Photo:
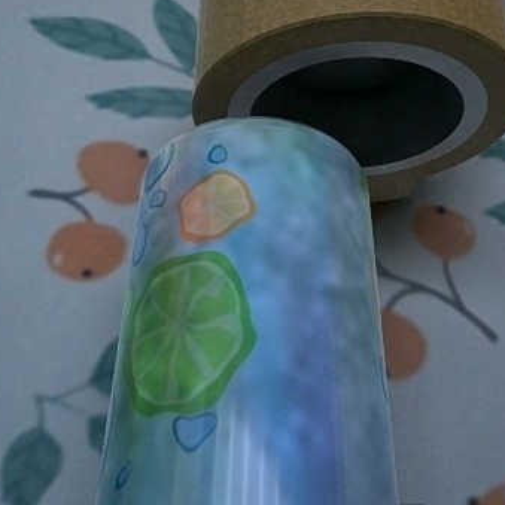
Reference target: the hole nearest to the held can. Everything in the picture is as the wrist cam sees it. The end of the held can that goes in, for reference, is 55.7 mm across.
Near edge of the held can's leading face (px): (247, 111)
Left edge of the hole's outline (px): (249, 123)
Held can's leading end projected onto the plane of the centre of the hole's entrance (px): (257, 117)
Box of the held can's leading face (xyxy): [155, 111, 355, 226]
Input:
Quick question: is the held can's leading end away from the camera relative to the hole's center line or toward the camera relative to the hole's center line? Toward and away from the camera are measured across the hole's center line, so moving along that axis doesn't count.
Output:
Toward
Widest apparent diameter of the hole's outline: 215 px
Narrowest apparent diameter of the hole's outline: 110 px
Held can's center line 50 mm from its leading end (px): (251, 373)
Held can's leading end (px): (256, 175)
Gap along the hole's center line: 17 mm
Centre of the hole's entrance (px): (355, 120)
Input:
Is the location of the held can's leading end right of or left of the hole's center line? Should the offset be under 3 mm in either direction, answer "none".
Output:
Left
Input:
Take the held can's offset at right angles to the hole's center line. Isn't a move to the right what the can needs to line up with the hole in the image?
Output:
Yes
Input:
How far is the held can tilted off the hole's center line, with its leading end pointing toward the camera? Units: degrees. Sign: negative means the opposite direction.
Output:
-8
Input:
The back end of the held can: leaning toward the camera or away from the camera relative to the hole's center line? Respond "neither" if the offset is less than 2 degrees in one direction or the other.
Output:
Toward
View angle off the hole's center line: 59 degrees
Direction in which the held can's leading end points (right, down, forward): [-0.01, -0.80, 0.60]
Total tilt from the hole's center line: 8 degrees
